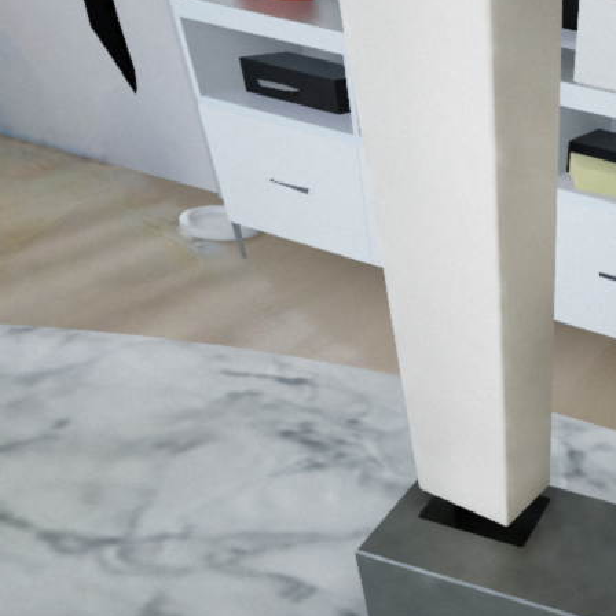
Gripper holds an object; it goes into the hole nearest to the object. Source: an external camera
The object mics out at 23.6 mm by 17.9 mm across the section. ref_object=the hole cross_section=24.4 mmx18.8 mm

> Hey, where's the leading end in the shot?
(485, 487)
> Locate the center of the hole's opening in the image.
(486, 507)
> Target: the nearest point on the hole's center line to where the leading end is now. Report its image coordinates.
(486, 498)
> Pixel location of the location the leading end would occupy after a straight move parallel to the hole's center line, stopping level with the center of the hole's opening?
(485, 496)
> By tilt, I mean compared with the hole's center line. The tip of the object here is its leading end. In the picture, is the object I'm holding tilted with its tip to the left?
No
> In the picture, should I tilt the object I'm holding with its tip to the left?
Yes
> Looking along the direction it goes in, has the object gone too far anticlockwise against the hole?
No
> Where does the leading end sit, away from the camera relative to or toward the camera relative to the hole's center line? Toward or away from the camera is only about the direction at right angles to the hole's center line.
Away
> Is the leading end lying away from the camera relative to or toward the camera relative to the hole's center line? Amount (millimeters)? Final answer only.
Away, 4.1 mm
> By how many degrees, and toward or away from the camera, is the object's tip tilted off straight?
1.5 degrees, away from the camera.
